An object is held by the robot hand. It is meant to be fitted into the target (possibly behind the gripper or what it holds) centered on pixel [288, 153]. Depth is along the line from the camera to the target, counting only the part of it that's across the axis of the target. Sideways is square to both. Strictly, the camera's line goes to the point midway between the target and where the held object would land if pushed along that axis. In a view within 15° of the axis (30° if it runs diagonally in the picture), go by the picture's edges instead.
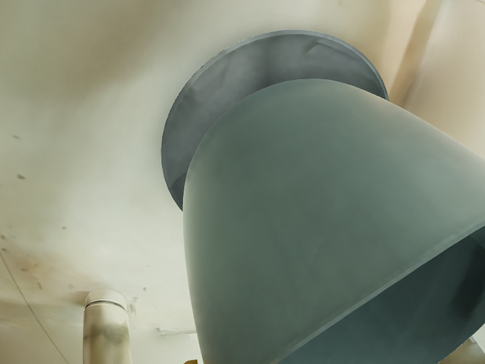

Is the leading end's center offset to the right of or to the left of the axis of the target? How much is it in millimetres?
Left, 7.6 mm

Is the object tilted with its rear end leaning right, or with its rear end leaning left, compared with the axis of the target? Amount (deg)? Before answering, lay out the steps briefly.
Leading end at (293, 180)
50 mm back along its center line: (324, 226)
If it were straight, that would be at (323, 226)
The difference has a component of 0.9 px right
At about 1.65 px/mm, that's 0.9 / 1.65 = 0.5 mm
Its rear end leans asin(0.5 / 50) = 1° that way, so its leading end points left
Final answer: Right, 1°

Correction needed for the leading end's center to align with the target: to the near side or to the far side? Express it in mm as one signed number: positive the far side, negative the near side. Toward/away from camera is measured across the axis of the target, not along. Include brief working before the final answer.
Leading end at (293, 180), target at (288, 153)
Gap along the axis ≈ 11.8 mm
Pushed straight in, it lands at (287, 171)
Its miss has a component of 14.5 px to the far side
Scale that way ≈ 1.07 px/mm
Offset = 14.5 / 1.07 = 13.6 mm
Final answer: -13.6

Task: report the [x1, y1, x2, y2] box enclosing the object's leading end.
[186, 79, 382, 254]

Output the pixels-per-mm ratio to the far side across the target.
1.1

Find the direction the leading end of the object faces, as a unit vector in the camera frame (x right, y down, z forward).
[-0.36, -0.48, 0.80]

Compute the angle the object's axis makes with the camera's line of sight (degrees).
43°
